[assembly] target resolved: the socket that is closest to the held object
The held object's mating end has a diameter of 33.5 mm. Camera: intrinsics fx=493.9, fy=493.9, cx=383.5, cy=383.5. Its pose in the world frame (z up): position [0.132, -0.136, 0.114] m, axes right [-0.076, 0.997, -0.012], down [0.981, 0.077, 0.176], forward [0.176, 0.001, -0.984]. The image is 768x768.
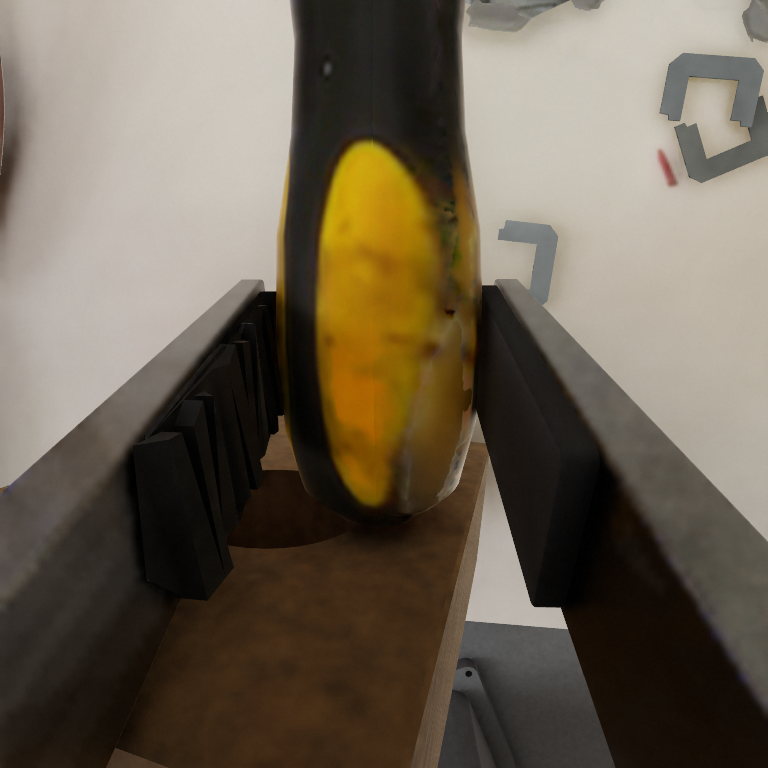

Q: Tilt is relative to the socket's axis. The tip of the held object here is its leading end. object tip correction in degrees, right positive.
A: -4.5
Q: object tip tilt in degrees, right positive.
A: 4.5
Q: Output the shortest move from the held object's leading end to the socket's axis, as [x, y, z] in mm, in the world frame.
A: [0.0, -19.6, 0.8]
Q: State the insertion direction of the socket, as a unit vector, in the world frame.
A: [1.00, 0.00, 0.00]
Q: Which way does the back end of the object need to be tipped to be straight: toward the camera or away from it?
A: The back end needs to be tipped away from the camera.
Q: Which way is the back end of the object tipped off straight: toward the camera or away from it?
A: The back end is tipped toward the camera.
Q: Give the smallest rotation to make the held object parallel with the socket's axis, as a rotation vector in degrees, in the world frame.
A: [0, -8, -4]
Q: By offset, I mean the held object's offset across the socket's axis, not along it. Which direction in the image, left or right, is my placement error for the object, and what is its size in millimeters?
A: Right, 19.6 mm
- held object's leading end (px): [380, 504]
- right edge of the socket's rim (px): [367, 505]
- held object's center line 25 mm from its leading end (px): [381, 378]
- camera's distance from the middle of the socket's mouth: 9.8 cm
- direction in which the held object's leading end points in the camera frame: [-0.01, 0.95, 0.31]
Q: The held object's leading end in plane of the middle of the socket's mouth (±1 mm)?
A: yes
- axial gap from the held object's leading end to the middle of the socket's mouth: 0.8 mm
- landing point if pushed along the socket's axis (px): [380, 508]
